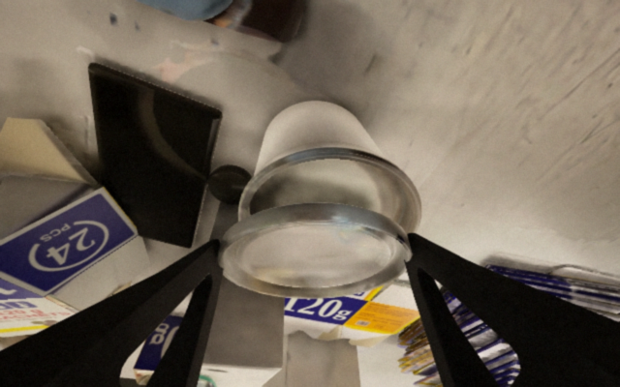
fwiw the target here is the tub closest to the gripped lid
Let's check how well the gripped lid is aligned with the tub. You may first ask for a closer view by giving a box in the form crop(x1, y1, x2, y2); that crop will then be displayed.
crop(210, 47, 550, 387)
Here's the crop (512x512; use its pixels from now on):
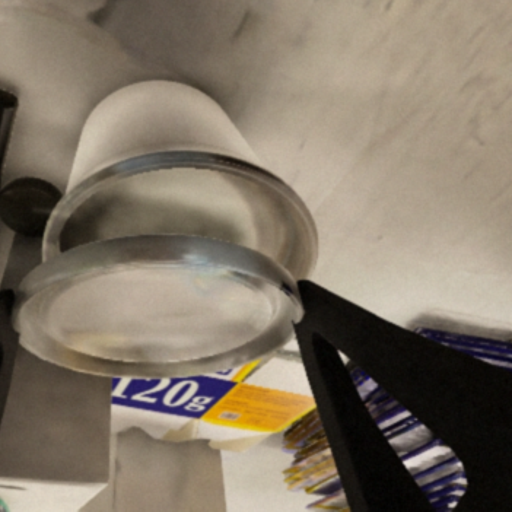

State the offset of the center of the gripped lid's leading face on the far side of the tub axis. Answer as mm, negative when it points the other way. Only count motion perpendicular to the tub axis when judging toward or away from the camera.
1.0

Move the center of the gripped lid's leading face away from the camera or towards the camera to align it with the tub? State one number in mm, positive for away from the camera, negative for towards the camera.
-1.0

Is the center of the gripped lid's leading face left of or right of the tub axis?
left

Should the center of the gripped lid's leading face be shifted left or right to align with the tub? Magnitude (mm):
right, 7.5 mm

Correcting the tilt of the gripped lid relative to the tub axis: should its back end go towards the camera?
yes
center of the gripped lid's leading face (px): [156, 312]
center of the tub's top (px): [178, 271]
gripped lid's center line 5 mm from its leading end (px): [157, 327]
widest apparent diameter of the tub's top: 277 px
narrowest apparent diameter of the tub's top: 187 px
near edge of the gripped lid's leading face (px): [150, 231]
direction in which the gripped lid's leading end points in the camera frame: [-0.02, -0.79, 0.62]
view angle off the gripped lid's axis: 65°
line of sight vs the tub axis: 49°
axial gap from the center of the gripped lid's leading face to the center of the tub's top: 15.6 mm
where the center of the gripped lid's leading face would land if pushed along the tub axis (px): [156, 274]
